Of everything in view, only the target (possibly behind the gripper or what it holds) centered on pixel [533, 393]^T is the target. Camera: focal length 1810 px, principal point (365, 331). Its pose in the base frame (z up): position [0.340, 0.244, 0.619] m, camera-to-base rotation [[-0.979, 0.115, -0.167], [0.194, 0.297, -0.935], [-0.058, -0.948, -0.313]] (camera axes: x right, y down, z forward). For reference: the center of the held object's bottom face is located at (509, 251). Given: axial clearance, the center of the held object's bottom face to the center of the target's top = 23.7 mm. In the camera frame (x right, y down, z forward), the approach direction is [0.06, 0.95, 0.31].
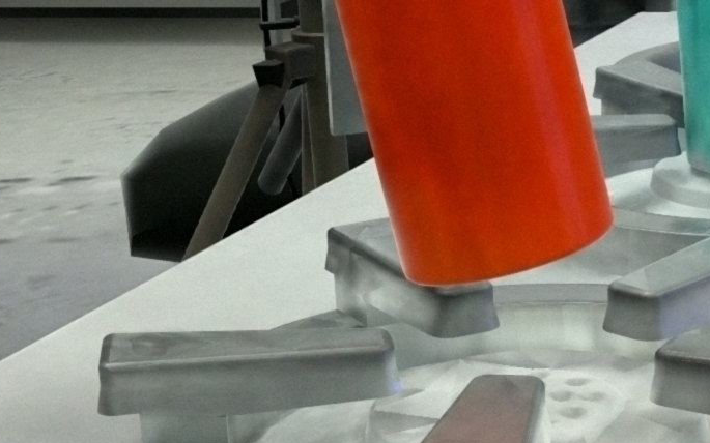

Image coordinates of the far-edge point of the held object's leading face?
(510, 227)

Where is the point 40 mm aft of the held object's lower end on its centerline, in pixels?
(447, 15)

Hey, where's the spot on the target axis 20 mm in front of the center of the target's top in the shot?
(530, 278)

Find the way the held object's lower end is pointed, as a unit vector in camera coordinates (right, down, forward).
[0.27, 0.93, 0.24]

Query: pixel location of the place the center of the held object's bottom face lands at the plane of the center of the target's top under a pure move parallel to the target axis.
(514, 386)

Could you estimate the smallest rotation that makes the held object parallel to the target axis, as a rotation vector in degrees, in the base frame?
[-6, -11, 0]

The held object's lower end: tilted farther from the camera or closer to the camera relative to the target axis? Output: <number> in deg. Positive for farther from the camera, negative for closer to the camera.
-3

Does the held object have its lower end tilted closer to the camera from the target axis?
yes

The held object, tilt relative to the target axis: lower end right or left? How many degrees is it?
right, 13°

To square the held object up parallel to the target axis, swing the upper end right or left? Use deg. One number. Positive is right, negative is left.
+13

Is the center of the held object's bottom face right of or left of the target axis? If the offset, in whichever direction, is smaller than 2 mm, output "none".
left

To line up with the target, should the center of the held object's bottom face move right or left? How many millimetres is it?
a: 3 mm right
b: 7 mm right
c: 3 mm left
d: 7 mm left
a

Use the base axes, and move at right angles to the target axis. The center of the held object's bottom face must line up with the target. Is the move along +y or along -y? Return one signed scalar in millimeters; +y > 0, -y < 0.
+4

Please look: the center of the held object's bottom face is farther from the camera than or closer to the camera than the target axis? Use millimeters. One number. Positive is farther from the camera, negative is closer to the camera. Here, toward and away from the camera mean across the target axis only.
+4

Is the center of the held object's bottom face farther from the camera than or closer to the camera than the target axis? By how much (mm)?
farther, 4 mm

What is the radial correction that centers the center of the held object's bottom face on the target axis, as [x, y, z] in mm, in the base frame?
[-2.1, 4.4, 0.0]

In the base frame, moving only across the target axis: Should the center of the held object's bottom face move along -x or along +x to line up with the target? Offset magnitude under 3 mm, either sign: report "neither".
neither
